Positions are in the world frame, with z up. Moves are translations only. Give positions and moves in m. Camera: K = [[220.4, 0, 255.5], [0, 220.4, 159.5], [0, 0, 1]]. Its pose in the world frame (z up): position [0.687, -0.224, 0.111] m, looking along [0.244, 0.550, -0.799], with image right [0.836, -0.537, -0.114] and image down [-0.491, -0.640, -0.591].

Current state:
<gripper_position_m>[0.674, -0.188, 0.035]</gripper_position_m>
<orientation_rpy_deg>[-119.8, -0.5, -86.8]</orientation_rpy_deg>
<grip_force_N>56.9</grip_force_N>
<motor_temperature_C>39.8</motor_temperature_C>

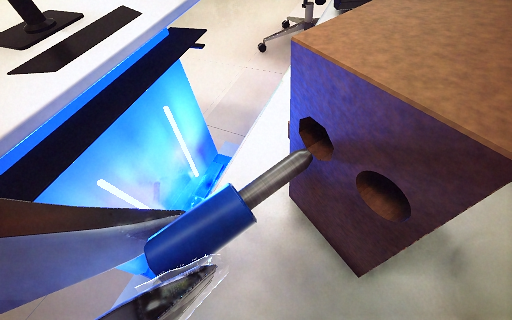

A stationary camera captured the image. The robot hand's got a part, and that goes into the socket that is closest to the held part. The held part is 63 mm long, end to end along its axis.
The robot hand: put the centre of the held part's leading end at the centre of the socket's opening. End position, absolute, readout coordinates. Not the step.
[0.677, -0.187, 0.040]
